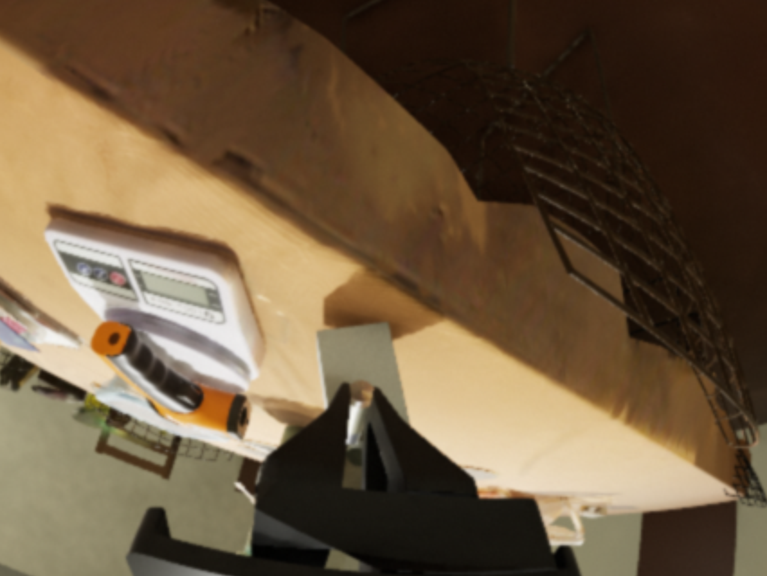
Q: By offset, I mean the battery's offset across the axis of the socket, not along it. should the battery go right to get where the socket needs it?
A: yes

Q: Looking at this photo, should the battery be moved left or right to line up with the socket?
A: It should be moved right.

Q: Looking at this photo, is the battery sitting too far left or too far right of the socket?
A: It's sitting too far left.

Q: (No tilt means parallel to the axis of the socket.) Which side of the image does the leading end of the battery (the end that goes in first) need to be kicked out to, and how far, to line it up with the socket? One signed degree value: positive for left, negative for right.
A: -3°

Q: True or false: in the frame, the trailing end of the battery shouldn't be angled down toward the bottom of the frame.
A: False

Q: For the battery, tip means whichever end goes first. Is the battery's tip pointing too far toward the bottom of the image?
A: Yes

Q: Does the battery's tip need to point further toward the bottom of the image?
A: No

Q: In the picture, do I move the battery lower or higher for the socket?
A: Move it lower in the picture.

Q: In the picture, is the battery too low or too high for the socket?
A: It's too high in the picture.

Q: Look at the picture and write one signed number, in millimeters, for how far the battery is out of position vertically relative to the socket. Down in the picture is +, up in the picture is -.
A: -3 mm
